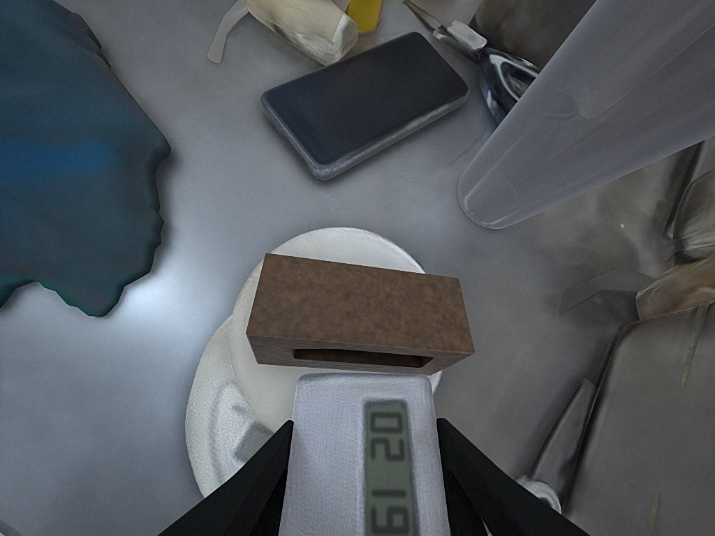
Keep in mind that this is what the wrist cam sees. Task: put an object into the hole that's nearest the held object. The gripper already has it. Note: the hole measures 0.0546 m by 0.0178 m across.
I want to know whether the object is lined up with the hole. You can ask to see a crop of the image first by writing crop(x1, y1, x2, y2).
crop(230, 256, 510, 536)
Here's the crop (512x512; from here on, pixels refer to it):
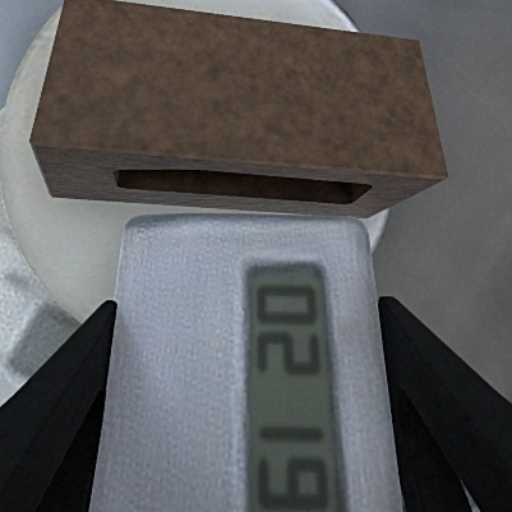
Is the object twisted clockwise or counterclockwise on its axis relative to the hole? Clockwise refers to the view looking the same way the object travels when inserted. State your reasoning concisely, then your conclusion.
Across its leading end, its midline runs from (131,217) to (361,221)
Matched to the hole, that would run from (129,212) to (354,226)
So it's rolled about 12° counterclockwise
So: Counterclockwise
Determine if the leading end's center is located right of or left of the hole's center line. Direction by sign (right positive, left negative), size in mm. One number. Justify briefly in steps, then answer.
Leading end at (246,219), hole at (244,186)
Gap along the axis ≈ 4.5 mm
Pushed straight in, it lands at (246,199)
Its miss has a component of 1.9 px right
Scale that way ≈ 4.54 px/mm
Offset = 1.9 / 4.54 = 0.4 mm
So: +0.4
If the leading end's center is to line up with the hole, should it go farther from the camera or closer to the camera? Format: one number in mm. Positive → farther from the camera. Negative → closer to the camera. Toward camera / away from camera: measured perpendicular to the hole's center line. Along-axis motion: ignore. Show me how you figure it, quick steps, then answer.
Leading end at (246,219), hole at (244,186)
Gap along the axis ≈ 4.5 mm
Pushed straight in, it lands at (246,199)
Its miss has a component of 13.0 px farther from the camera
Scale that way ≈ 1.2 px/mm
Offset = 13.0 / 1.2 = 10.8 mm
So: -10.8
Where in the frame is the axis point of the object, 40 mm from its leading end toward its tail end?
(245,452)
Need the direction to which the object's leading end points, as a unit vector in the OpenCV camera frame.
[0.02, -0.83, 0.55]
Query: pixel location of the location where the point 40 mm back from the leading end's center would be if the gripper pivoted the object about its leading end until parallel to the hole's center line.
(245,452)
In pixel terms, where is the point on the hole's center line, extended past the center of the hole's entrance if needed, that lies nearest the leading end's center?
(244,208)
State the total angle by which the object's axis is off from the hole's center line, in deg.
0°
